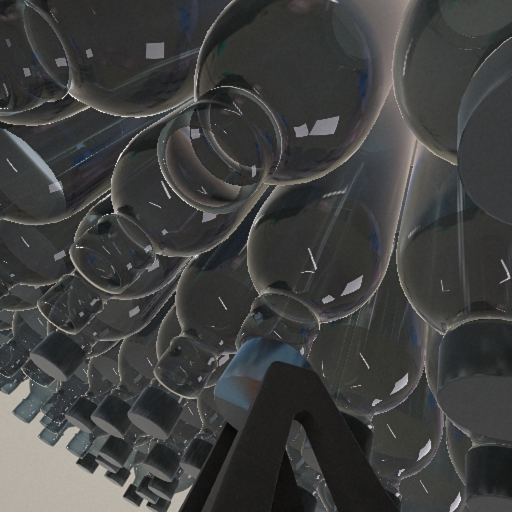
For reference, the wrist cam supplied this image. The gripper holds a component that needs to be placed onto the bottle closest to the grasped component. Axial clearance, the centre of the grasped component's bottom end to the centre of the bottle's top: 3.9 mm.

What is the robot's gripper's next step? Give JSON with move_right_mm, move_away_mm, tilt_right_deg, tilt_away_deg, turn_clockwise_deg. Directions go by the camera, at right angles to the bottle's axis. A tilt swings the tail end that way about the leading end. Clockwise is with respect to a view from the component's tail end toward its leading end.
{"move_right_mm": -4.5, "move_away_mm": 0.1, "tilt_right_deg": 4, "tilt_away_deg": 10, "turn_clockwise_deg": 0}
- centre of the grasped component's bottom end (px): (275, 371)
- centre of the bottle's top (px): (267, 355)
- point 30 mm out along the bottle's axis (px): (228, 441)
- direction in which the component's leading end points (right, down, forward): [0.41, -0.47, 0.78]
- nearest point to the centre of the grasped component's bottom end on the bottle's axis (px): (263, 365)
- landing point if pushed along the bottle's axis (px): (279, 361)
